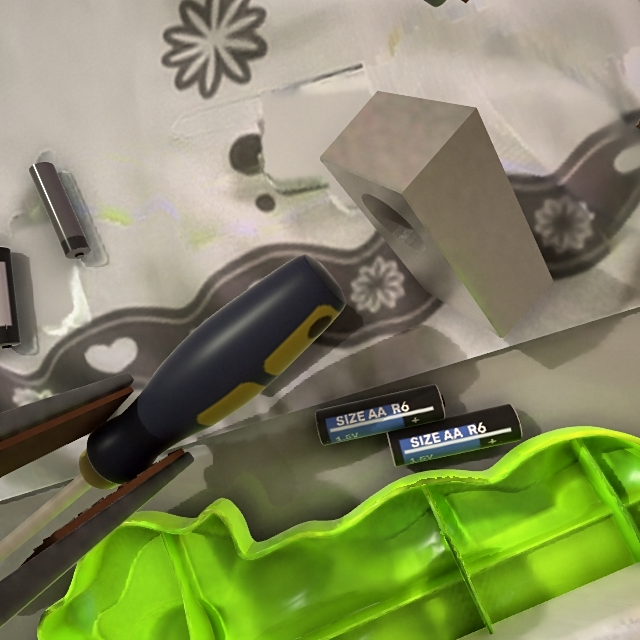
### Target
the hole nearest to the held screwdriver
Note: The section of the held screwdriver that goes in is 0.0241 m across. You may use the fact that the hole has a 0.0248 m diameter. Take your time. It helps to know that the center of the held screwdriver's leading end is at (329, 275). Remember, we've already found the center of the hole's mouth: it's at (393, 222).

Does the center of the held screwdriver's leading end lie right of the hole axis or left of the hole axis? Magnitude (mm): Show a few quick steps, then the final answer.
Leading end at (329, 275), hole at (393, 222)
Gap along the axis ≈ 23.9 mm
Pushed straight in, it lands at (380, 217)
Its miss has a component of 13.2 px left
Scale that way ≈ 3.3 px/mm
Offset = 13.2 / 3.3 = 4.0 mm
So: left, 4.0 mm

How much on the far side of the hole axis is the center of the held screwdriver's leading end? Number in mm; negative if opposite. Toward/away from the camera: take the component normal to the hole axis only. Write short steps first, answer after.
Leading end at (329, 275), hole at (393, 222)
Gap along the axis ≈ 23.9 mm
Pushed straight in, it lands at (380, 217)
Its miss has a component of 4.2 px away from the camera
Scale that way ≈ 0.75 px/mm
Offset = 4.2 / 0.75 = 5.6 mm
So: +5.6

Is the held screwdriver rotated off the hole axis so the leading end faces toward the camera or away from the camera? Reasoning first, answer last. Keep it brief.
If it were straight, the held screwdriver would be seen about 87° from end-on
It's seen about 96° from end-on
Its back end leans 96 - 87 = 9° away from the camera, so its leading end points toward the camera
So: toward

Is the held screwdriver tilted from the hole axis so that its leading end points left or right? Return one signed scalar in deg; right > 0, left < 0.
+9

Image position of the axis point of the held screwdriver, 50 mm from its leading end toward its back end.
(213, 372)

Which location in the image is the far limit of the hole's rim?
(386, 229)

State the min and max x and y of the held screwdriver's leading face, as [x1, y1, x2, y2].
[308, 250, 350, 300]

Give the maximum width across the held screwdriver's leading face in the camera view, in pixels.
64 px

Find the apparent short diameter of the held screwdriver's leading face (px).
7 px

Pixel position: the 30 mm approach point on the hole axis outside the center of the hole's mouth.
(326, 298)

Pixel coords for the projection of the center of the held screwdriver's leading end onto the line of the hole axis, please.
(340, 283)

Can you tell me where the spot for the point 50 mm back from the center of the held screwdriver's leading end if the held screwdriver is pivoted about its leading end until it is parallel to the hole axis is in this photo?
(224, 395)

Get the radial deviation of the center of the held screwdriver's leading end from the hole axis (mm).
6.8 mm
